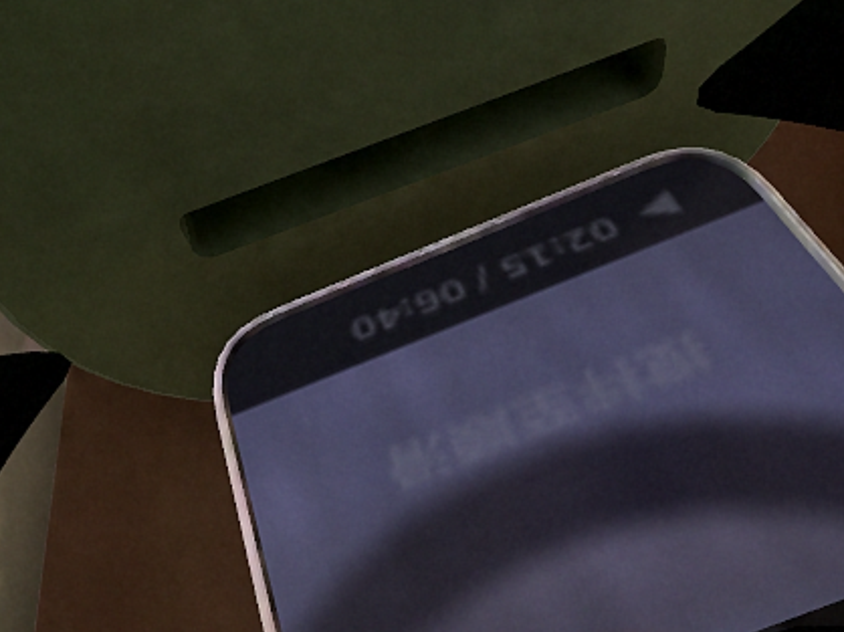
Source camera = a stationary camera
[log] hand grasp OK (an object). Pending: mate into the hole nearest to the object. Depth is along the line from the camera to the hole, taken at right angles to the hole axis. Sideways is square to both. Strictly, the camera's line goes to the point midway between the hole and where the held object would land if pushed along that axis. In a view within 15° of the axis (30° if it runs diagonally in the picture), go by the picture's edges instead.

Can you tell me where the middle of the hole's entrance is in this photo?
[426, 151]
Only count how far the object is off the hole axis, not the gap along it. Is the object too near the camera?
No
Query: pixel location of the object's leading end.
[458, 248]
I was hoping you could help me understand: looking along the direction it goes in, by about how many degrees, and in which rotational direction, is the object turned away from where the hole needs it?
4.6° counterclockwise
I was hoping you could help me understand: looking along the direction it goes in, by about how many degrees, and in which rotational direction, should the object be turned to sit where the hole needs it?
4.6° clockwise
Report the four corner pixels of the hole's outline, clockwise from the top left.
[174, 217], [668, 33], [660, 90], [199, 262]
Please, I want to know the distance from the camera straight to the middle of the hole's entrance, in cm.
13.0 cm
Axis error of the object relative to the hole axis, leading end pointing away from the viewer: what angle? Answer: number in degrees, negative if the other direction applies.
-1.4
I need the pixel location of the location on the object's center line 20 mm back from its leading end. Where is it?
[521, 372]
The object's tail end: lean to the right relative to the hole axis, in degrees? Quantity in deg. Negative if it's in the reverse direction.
-1.2
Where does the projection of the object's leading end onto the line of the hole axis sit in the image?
[472, 233]
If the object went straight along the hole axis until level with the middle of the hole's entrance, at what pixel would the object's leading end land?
[414, 166]
